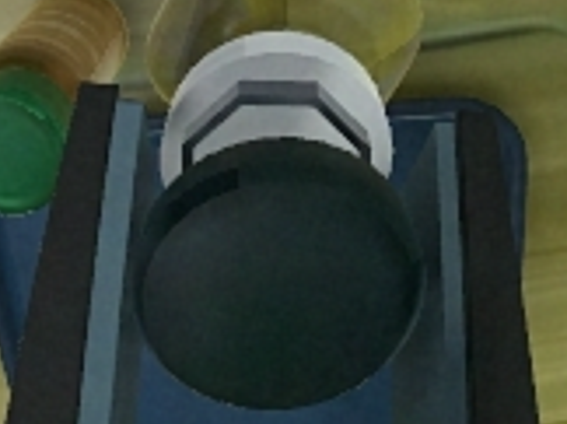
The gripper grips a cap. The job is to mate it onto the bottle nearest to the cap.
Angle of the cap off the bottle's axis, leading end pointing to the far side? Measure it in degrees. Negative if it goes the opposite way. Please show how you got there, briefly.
If it were straight, the cap would be seen about 33° from end-on
It's seen about 28° from end-on
Its rear end leans 33 - 28 = 5° to the near side, so its leading end points to the far side
Final answer: 5

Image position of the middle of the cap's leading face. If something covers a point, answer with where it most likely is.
(276, 264)

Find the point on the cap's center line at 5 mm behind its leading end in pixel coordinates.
(277, 286)

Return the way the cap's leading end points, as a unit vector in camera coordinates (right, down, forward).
[-0.06, -0.17, 0.98]

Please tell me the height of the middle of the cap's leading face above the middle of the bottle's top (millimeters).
20.5 mm

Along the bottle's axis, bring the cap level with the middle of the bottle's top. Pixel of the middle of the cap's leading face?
(276, 182)

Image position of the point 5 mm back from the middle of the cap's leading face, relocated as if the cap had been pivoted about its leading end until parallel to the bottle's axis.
(276, 289)
